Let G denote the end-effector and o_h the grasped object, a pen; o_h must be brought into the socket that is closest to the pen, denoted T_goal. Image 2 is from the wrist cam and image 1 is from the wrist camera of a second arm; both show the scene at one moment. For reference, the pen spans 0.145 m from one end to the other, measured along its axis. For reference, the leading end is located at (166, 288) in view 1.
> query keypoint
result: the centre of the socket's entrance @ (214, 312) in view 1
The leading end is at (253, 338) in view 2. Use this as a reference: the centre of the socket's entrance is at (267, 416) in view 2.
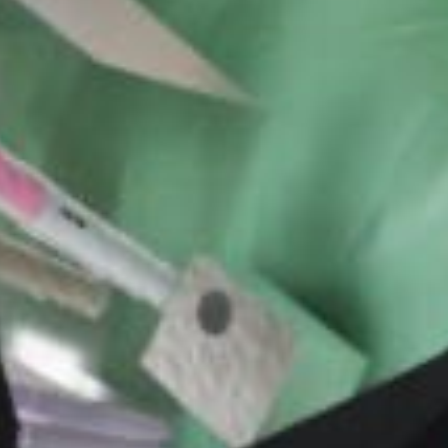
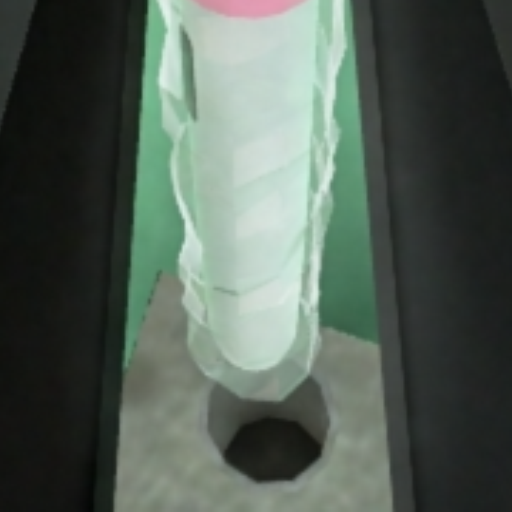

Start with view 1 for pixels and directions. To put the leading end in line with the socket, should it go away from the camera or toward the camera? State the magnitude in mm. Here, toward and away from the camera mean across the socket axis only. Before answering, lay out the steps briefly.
View 1: leading end at (166, 288), socket at (214, 312)
View 2: leading end at (253, 338), socket at (267, 416)
Let g be the gap along the axis, d the offset away from view 1's camera, and s the offset downward in view 1
s ≈ -1.7 mm
In view 1 it looks 19.6 mm out along the axis: 0.6 g + 0.8 d = 19.6
In view 2 it looks -0.4 mm across the axis (right is positive): -0.99 d - 0.14 s = -0.4
Solving: g = 31.8 mm, d = 0.6 mm
Answer: 0.6 mm toward

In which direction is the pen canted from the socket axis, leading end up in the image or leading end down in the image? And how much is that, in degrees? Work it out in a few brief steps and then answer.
Leading end at (166, 288)
50 mm back along its center line: (86, 238)
If it were straight, that would be at (78, 251)
The difference has a component of 14.9 px up in the image
At about 3.22 px/mm, that's 14.9 / 3.22 = 4.6 mm
Its back end leans asin(4.6 / 50) = 5° that way, so its leading end points down in the image
Answer: 5° down

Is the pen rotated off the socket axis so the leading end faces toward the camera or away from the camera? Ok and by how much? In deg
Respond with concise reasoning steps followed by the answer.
Leading end at (166, 288)
50 mm back along its center line: (86, 238)
If it were straight, that would be at (78, 251)
The difference has a component of 4.0 px toward the camera
At about 2.13 px/mm, that's 4.0 / 2.13 = 1.9 mm
Its back end leans asin(1.9 / 50) = 2° that way, so its leading end points away from the camera
Answer: 2° away
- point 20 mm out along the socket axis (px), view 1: (184, 301)
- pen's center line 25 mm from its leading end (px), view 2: (252, 250)
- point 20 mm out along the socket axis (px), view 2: (262, 378)
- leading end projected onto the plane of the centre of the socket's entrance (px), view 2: (262, 403)
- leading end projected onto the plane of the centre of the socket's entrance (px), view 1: (214, 307)
